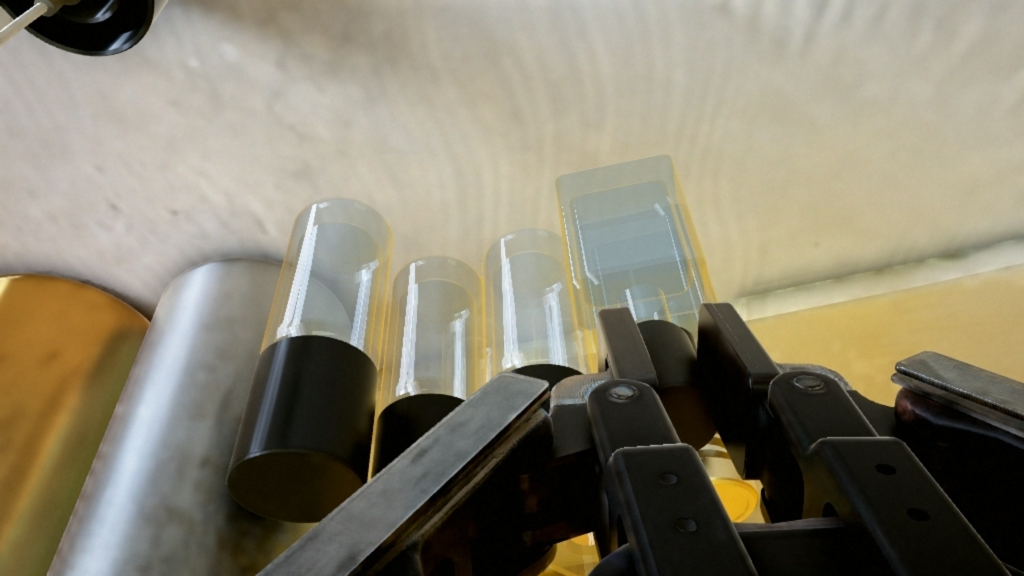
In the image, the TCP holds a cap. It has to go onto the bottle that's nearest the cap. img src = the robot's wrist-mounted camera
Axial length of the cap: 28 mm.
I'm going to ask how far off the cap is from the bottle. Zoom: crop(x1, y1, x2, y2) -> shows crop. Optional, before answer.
crop(510, 260, 760, 510)
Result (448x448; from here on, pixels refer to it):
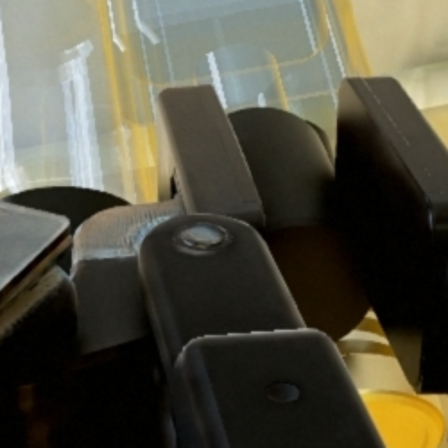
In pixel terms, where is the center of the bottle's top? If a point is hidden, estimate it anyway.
(248, 131)
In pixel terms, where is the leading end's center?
(254, 168)
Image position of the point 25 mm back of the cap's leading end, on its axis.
(293, 279)
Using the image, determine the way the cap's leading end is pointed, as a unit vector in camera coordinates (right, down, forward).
[-0.02, -0.45, 0.89]
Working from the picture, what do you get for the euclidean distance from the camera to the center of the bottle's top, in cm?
19.6 cm
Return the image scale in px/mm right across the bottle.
7.2
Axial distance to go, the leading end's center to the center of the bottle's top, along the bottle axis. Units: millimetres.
8.8 mm
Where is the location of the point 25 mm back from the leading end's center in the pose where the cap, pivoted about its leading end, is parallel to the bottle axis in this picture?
(289, 324)
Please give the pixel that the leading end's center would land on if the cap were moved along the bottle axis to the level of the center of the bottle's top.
(243, 121)
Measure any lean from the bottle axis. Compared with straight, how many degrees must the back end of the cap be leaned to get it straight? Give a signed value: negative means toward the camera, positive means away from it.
+17.2°
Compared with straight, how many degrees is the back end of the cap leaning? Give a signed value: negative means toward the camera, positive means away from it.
-17.2°
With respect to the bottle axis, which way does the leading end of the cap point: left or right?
Left
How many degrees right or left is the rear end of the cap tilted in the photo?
3.5° right.
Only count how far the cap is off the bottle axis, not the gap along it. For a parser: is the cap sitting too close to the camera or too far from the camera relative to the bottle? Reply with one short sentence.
It is too close to the camera.
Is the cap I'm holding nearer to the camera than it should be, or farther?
It's nearer than it should be.
